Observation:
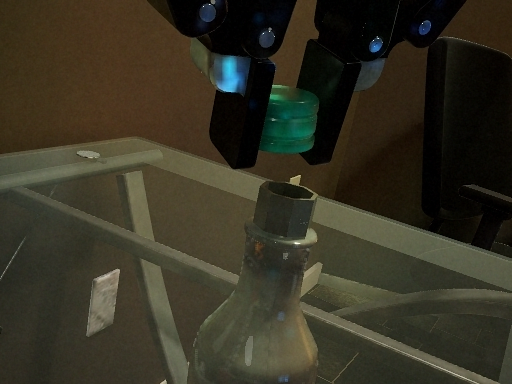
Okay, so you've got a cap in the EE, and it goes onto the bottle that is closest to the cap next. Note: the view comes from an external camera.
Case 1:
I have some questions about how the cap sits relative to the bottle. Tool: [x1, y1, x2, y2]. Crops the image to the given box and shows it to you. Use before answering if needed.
[150, 60, 330, 240]
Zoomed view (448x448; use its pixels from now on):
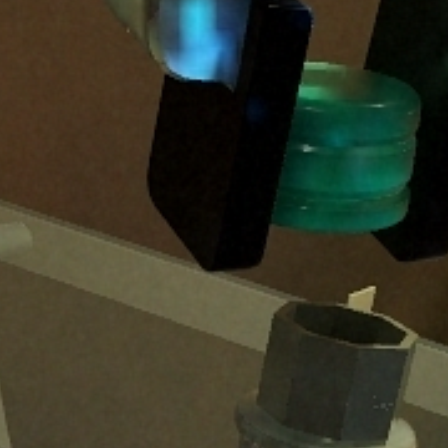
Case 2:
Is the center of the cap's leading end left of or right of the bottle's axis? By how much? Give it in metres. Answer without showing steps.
left, 0.008 m
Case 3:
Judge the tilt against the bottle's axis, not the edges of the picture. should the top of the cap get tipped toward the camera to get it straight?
no
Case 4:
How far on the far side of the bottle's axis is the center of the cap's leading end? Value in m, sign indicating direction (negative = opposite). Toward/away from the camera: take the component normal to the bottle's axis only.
-0.002
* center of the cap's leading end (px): (311, 204)
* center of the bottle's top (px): (346, 323)
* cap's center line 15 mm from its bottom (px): (325, 95)
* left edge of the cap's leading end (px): (217, 191)
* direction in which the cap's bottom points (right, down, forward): [-0.11, 0.92, 0.37]
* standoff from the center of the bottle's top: 0.016 m
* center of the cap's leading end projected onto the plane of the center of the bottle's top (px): (289, 315)
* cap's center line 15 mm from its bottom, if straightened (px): (332, 94)
